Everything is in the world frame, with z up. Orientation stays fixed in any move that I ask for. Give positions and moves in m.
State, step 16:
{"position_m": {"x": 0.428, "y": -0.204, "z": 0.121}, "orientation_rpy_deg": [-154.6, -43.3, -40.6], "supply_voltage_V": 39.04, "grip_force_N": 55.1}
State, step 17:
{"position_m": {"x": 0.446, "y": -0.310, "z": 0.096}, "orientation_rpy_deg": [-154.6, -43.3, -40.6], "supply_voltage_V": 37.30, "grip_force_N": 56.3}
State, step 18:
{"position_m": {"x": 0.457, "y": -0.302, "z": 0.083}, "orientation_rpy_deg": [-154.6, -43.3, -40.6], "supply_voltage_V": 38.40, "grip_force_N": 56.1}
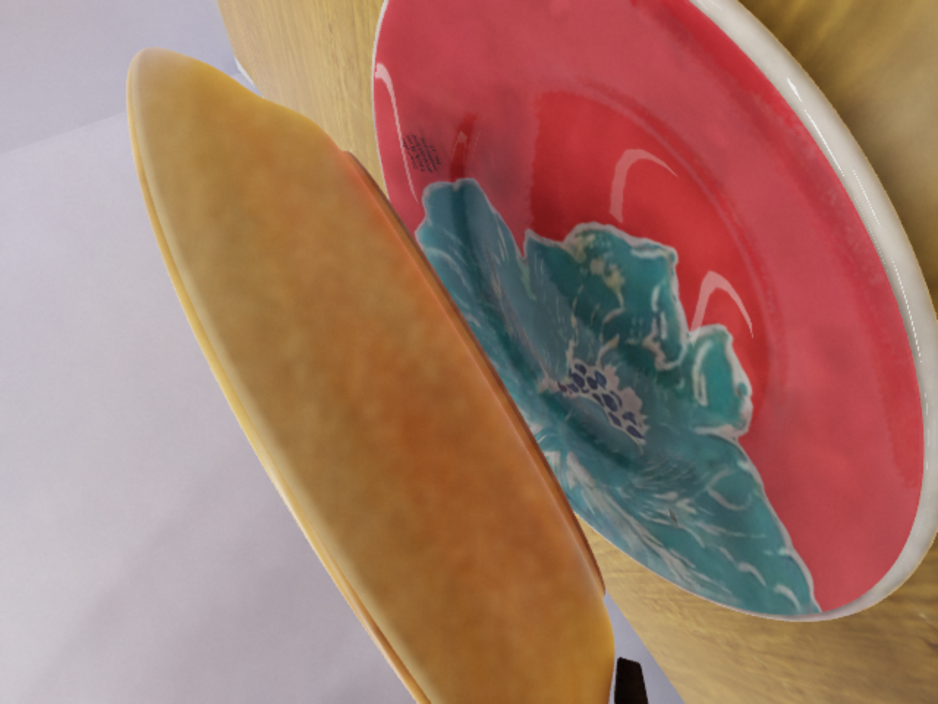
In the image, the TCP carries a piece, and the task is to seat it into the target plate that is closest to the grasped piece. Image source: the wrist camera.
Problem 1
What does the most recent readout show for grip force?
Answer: 56.1 N
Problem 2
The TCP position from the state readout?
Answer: {"x": 0.457, "y": -0.302, "z": 0.083}
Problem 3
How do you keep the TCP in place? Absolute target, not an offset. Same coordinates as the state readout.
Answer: {"x": 0.457, "y": -0.302, "z": 0.083}
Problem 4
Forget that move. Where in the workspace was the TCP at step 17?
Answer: {"x": 0.446, "y": -0.310, "z": 0.096}
